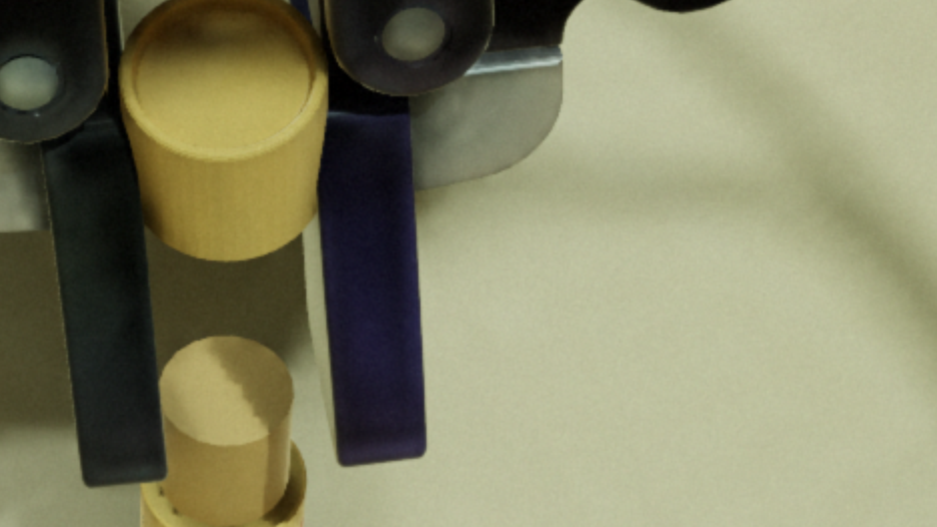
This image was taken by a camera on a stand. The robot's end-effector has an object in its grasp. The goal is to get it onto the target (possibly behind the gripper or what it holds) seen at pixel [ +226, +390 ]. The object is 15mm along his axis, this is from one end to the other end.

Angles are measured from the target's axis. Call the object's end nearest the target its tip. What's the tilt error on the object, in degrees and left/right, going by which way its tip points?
2.3° right
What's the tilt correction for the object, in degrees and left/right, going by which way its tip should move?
2.3° left
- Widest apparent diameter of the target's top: 135 px
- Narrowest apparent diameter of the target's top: 109 px
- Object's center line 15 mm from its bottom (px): (222, 71)
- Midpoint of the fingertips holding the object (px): (242, 395)
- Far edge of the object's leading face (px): (230, 93)
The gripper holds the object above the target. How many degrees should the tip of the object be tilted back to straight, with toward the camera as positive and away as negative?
+7.9°
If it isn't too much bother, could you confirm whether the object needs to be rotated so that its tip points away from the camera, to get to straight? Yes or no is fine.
No
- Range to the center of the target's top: 26.7 cm
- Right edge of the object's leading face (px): (327, 178)
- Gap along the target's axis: 32.0 mm
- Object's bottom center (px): (227, 177)
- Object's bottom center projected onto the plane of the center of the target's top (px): (219, 412)
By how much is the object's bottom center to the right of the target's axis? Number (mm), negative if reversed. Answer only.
-0.5
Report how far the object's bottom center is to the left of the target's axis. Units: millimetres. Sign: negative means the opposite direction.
0.5
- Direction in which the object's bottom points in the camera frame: [0.10, 0.47, 0.87]
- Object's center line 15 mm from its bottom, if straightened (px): (231, 48)
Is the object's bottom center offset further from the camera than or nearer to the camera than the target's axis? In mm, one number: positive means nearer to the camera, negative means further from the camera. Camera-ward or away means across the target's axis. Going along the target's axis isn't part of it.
2.4
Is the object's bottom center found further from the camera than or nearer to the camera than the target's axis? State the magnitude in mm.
Nearer, 2.4 mm
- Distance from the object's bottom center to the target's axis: 2.4 mm
